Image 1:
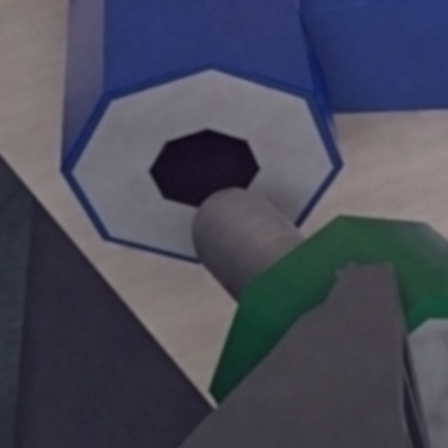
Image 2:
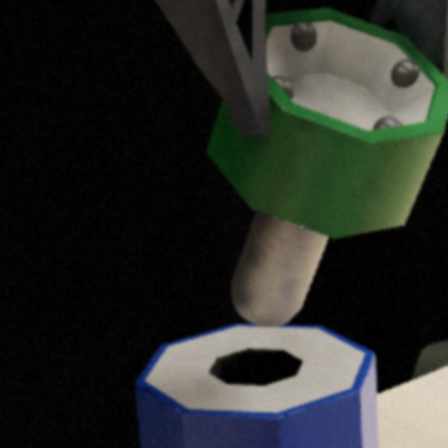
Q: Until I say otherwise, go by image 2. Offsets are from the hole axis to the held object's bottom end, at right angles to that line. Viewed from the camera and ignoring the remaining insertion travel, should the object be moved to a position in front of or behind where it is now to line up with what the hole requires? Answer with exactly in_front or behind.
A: behind

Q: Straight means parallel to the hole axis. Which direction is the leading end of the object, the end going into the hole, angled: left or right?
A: left

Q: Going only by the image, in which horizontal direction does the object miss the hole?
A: Rightward

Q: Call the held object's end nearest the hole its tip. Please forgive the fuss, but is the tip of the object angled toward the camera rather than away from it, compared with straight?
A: No
